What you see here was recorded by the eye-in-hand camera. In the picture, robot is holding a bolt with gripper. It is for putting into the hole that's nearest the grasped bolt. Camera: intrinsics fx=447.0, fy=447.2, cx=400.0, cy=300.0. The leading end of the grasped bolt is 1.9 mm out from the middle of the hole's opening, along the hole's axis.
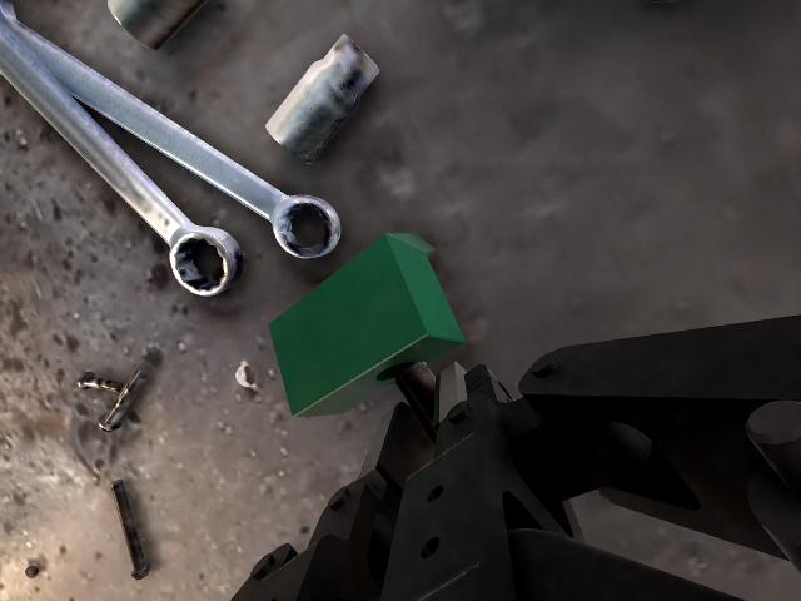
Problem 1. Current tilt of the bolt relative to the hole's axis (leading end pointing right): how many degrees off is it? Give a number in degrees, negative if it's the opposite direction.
-12
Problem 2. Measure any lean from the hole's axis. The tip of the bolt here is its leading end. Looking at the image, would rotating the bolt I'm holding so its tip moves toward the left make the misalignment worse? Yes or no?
Yes
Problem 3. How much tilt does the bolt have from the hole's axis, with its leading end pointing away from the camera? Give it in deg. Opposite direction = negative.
2
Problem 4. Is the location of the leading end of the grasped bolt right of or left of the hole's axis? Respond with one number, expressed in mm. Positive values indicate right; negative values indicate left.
3.9
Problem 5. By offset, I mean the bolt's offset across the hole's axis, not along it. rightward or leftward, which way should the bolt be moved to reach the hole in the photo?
leftward
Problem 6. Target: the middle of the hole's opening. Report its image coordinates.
(395, 371)
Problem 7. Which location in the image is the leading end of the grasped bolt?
(410, 372)
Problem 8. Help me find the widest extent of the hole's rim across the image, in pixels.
42 px
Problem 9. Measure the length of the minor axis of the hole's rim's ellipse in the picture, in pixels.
12 px
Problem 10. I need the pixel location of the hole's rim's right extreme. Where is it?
(415, 363)
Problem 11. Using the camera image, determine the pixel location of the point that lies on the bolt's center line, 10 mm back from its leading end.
(428, 400)
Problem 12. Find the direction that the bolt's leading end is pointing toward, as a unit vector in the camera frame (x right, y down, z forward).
[-0.53, -0.73, 0.43]
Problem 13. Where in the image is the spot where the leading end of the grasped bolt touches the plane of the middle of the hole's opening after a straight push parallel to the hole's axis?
(407, 366)
